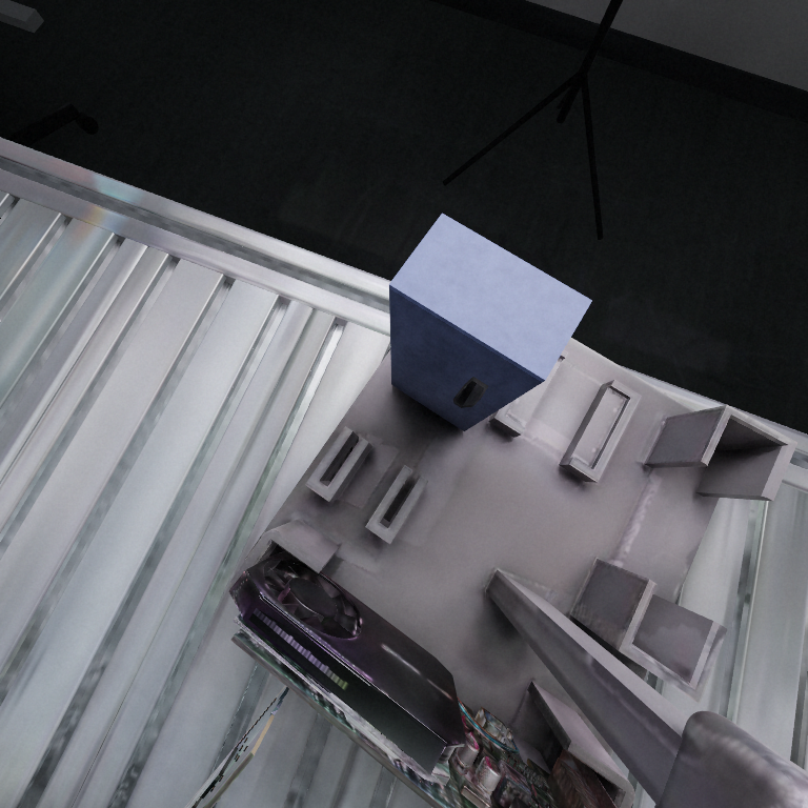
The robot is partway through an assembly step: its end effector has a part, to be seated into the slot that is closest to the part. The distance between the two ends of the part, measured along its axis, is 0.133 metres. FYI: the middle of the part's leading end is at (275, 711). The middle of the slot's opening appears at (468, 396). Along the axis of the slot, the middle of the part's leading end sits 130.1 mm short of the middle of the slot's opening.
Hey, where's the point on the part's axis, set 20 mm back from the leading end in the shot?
(237, 758)
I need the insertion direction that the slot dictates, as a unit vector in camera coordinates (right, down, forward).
[0.55, -0.81, 0.19]
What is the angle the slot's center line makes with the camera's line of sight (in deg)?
72
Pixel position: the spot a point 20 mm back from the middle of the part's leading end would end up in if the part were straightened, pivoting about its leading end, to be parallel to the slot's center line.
(237, 771)
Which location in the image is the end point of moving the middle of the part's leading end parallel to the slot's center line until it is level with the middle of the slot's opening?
(473, 397)
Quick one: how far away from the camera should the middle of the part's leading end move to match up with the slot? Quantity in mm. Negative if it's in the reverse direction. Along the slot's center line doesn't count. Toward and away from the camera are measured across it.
1.6
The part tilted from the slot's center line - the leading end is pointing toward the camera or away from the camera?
Toward
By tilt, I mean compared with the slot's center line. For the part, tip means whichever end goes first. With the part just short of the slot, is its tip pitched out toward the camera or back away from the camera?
Out toward the camera
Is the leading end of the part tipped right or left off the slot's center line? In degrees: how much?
7° right
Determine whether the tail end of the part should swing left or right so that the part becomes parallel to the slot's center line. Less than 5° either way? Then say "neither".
Right
